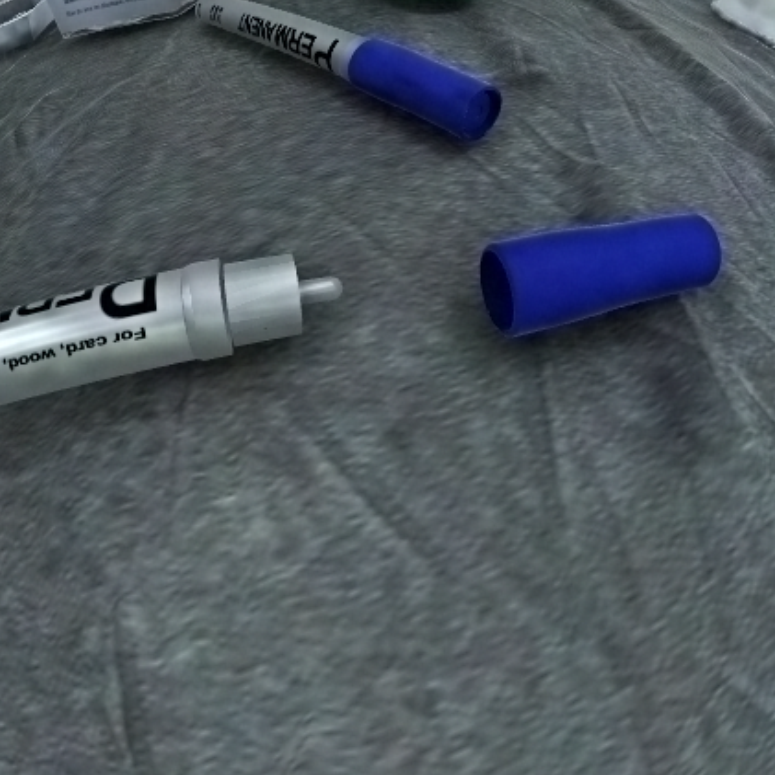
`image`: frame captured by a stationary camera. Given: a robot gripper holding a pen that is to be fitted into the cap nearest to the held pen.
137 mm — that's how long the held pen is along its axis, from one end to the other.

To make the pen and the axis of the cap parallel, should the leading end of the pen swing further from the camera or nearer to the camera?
nearer
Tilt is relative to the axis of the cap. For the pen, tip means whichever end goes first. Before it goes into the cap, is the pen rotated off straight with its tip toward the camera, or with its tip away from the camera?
It's rotated with its tip away from the camera.
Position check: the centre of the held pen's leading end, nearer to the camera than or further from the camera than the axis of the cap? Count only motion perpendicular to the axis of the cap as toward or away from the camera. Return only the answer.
further
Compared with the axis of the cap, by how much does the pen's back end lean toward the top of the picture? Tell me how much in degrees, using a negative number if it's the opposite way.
5
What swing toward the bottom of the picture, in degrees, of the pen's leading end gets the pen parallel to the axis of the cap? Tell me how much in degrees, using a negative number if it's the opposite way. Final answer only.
-5
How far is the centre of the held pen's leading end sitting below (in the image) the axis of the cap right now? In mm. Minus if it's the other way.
-6.7
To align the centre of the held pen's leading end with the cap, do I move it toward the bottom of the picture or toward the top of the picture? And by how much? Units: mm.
6.7 mm down
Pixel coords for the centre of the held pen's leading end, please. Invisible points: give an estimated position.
(342, 286)
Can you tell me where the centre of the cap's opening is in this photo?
(496, 291)
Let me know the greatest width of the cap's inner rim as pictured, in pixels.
82
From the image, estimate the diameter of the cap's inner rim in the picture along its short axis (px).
28
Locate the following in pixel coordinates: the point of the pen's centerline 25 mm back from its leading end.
(191, 313)
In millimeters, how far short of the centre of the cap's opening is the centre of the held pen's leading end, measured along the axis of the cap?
24.9 mm
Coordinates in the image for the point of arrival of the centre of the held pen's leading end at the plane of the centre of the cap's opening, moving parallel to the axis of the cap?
(483, 254)
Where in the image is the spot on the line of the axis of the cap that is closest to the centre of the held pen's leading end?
(352, 327)
